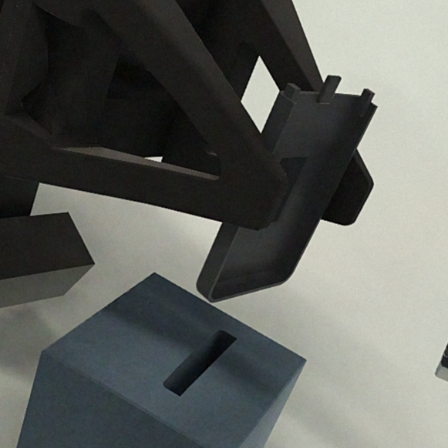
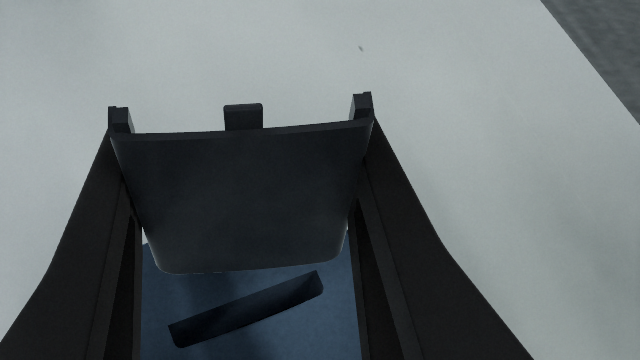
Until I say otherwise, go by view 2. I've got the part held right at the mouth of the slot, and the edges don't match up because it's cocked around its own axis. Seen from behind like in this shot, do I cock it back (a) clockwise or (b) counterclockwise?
b
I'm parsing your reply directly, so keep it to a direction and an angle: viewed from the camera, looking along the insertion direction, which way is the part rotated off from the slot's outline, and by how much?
clockwise 17°
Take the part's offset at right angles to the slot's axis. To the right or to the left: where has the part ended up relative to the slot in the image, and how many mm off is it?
To the left, 1.2 mm
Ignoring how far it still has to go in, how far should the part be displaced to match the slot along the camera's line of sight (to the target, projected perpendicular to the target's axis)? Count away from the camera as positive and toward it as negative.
-2.7 mm
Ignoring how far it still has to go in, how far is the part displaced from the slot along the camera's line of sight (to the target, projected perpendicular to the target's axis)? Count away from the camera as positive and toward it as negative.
+2.7 mm
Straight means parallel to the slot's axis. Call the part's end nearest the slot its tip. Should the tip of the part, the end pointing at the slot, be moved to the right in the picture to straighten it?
No
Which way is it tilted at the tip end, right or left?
right
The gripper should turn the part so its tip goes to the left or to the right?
So the tip goes to the left.
